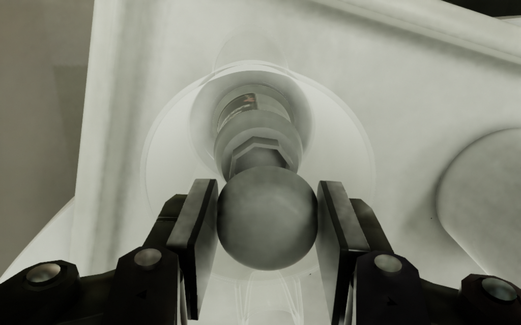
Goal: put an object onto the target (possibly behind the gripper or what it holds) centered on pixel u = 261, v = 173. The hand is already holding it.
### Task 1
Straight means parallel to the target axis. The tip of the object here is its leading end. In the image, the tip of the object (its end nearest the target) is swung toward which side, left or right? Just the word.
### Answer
right
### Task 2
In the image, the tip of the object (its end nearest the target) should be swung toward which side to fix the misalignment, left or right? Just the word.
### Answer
left
